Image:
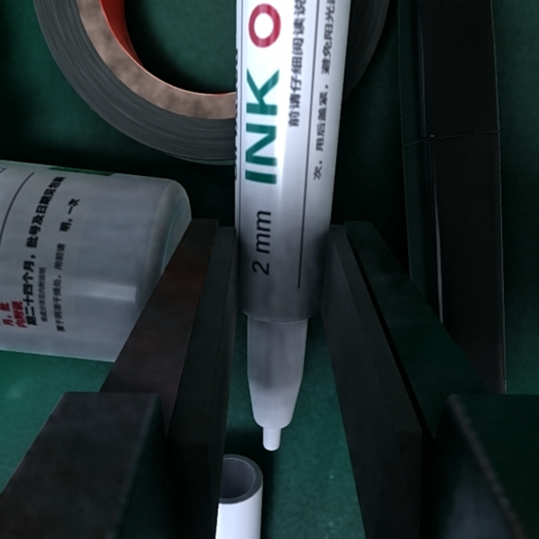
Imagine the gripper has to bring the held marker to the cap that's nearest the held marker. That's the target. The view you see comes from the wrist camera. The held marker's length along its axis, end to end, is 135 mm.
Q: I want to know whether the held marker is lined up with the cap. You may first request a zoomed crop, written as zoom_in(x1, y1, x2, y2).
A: zoom_in(170, 269, 440, 539)
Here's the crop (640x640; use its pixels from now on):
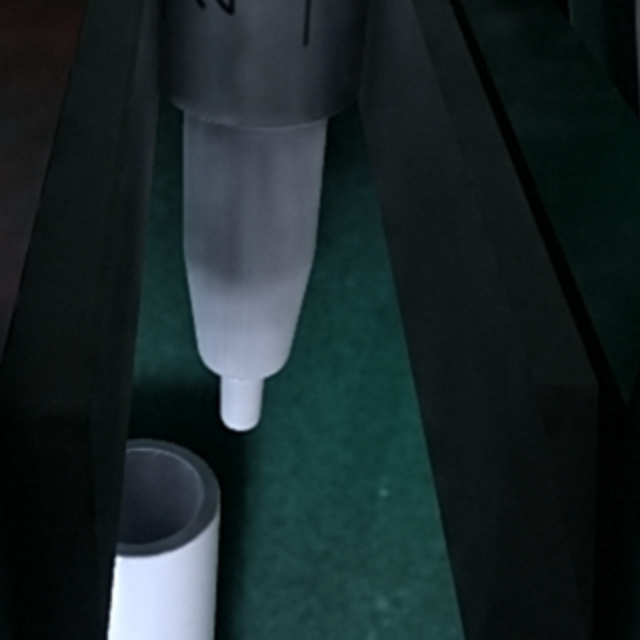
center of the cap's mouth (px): (139, 493)
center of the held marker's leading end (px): (240, 426)
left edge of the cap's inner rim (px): (77, 493)
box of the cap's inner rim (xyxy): [77, 450, 200, 542]
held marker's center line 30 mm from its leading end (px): (256, 106)
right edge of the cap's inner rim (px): (201, 494)
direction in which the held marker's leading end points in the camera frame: [-0.04, 0.92, 0.39]
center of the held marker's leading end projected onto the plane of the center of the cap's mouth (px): (235, 546)

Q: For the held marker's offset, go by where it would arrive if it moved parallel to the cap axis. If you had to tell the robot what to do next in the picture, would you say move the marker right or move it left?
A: I'd say move it left.

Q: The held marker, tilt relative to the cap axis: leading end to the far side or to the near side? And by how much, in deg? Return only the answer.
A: far side, 4°

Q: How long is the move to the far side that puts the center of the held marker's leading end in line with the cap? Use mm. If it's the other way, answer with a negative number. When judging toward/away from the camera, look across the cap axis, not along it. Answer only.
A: 6.0

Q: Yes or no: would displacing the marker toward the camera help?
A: No
